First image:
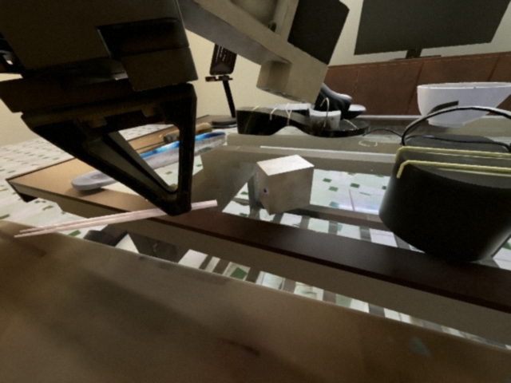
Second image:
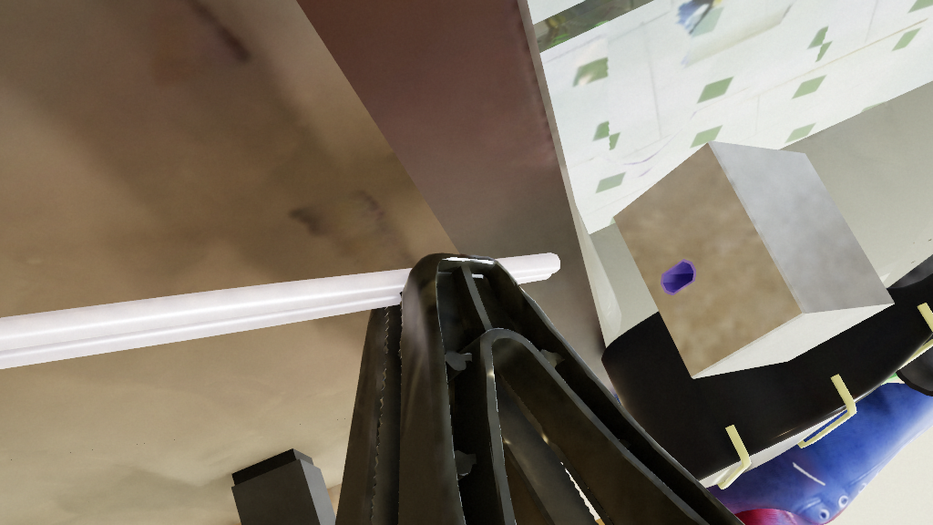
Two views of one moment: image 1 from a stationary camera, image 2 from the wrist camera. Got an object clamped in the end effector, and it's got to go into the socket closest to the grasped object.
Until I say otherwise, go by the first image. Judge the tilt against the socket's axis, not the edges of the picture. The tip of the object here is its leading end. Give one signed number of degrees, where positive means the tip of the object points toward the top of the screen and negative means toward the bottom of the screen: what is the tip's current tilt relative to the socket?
-4
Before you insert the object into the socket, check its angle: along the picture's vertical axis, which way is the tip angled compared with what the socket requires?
Down
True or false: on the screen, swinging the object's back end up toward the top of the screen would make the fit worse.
True
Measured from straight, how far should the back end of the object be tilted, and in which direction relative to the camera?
3°, away from the camera
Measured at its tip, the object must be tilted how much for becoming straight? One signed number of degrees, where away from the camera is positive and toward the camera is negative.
-3°
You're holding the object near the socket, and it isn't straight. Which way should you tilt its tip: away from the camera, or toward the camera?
toward
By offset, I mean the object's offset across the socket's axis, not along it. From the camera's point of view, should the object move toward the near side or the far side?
Toward the near side.
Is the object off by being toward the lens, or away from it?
Away from the lens, 3.2 mm.
